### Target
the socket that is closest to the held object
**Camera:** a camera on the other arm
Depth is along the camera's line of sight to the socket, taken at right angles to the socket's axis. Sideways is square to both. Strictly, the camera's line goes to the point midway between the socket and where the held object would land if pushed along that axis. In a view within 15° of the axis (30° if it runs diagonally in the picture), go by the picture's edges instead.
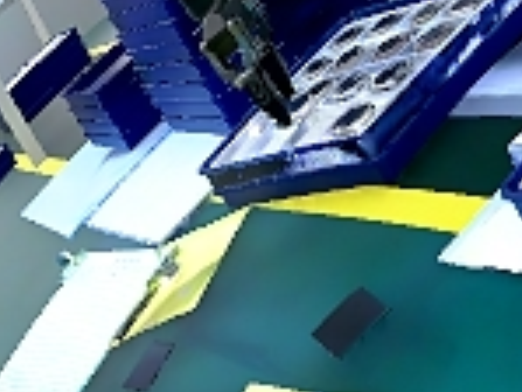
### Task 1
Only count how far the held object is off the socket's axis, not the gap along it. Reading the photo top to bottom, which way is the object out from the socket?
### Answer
Toward the bottom
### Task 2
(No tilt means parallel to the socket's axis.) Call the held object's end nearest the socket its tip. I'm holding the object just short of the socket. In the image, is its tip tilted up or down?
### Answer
Down
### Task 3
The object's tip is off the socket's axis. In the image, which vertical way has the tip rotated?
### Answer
Down
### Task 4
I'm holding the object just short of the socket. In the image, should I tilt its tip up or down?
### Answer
Up
